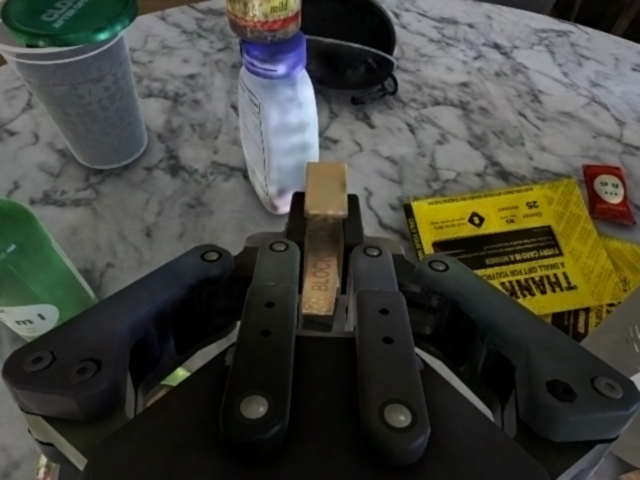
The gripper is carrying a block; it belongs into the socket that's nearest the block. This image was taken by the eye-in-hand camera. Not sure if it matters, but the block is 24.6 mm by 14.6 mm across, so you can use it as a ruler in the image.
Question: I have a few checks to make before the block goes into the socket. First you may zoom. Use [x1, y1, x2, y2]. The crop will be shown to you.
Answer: [160, 150, 400, 390]
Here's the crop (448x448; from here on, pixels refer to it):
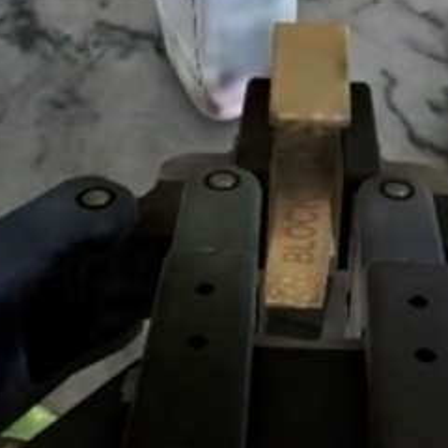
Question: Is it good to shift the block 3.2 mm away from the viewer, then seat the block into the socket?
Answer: Not yet. Roll the block 12.7° clockwise, as seen from its top. Then make that move, and push it straight in.
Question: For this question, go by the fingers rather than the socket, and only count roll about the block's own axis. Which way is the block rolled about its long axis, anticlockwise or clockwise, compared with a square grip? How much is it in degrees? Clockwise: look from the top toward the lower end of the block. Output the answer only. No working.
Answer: 0.9° anticlockwise
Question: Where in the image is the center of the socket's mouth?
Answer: x=290, y=312
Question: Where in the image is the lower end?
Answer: x=294, y=265
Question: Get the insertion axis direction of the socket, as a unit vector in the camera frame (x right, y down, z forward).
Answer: [-0.05, 0.59, 0.81]
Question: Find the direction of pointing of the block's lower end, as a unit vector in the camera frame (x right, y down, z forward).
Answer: [-0.04, 0.59, 0.81]
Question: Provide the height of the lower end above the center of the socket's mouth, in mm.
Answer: 34.0
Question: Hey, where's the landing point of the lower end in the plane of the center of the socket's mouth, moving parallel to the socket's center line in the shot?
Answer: x=289, y=322
